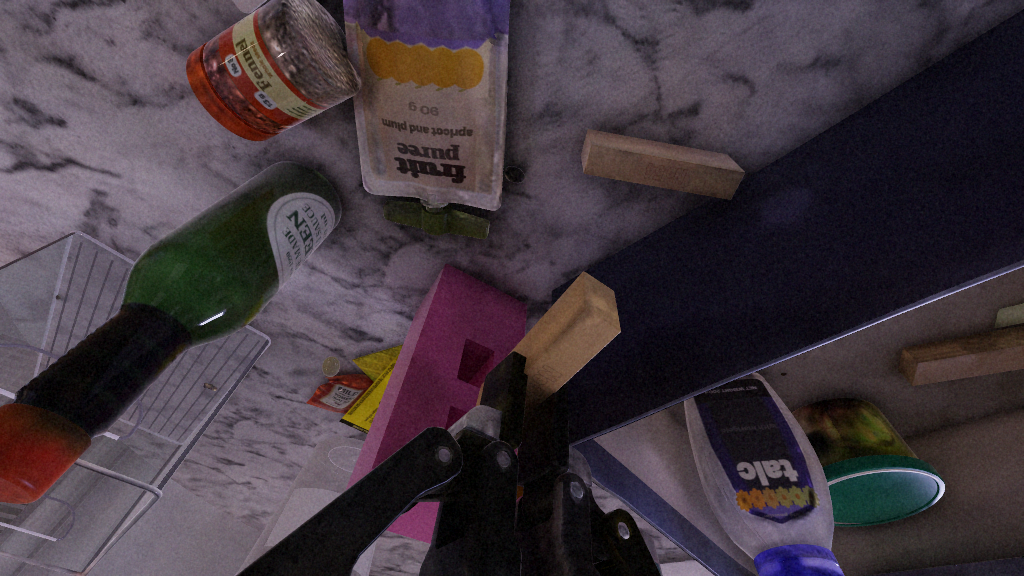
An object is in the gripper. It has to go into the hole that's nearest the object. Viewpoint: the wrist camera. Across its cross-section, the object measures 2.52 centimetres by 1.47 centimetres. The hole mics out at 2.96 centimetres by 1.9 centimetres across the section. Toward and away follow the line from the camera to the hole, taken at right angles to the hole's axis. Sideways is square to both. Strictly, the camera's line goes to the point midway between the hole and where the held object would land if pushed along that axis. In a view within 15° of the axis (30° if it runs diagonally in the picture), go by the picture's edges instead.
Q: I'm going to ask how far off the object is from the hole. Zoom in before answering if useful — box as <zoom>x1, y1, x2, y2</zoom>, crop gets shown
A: <zoom>410, 270, 670, 530</zoom>
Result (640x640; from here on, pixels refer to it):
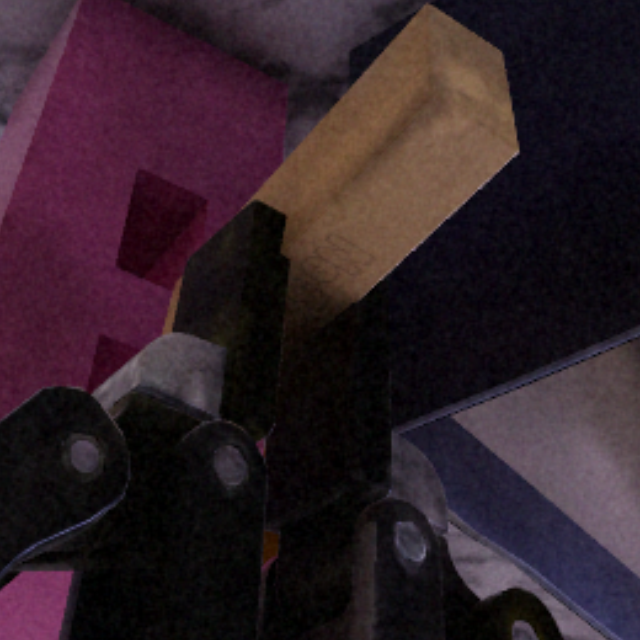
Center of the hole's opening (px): x=129, y=418
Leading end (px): x=196, y=352
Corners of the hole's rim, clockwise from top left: x=99, y=333, x=184, y=367, x=163, y=511, x=66, y=476
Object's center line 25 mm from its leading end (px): x=273, y=273
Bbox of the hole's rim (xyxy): [66, 333, 184, 511]
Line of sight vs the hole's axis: 36°
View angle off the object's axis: 45°
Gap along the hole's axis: 22 mm
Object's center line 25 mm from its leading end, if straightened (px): x=269, y=278
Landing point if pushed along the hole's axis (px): x=141, y=408
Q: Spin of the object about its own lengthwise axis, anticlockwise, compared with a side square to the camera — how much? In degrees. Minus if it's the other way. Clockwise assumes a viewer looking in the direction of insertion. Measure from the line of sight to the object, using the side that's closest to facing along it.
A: +25
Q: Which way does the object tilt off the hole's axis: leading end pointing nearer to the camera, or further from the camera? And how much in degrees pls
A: 4° nearer
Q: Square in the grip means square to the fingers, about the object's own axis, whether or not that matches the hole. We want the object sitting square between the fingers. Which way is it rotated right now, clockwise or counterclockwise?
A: Right now it's rotated clockwise, by 6°.
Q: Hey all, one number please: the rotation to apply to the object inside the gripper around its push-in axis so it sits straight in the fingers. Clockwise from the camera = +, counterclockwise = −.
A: -6°
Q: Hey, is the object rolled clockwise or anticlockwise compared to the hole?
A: Clockwise
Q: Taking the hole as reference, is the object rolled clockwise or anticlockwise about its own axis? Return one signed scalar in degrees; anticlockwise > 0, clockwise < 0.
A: -6
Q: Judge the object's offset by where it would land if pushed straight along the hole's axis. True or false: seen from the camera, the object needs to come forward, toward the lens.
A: True
